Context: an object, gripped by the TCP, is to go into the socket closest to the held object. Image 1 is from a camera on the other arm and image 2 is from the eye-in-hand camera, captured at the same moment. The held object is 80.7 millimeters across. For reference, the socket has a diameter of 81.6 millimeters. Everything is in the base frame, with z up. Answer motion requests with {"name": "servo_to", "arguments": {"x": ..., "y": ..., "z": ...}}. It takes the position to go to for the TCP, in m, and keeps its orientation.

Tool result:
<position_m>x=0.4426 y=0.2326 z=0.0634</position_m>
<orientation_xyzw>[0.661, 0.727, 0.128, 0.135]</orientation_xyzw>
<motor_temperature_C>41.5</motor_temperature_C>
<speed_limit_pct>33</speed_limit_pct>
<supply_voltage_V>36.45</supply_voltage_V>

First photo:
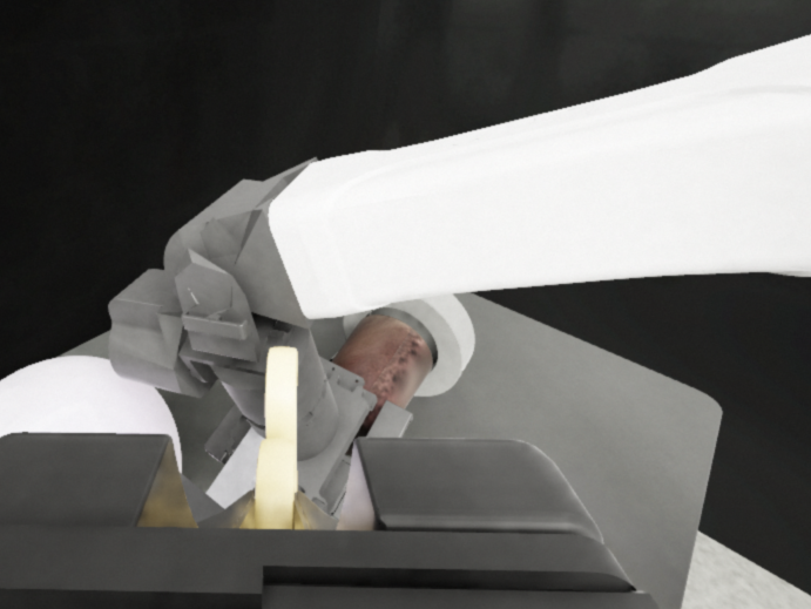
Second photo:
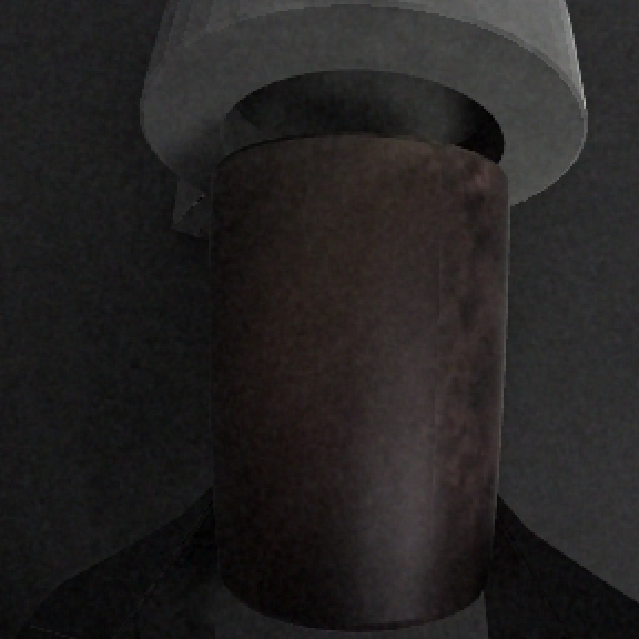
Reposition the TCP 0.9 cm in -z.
{"name": "servo_to", "arguments": {"x": 0.4426, "y": 0.2326, "z": 0.0544}}
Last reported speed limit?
33%
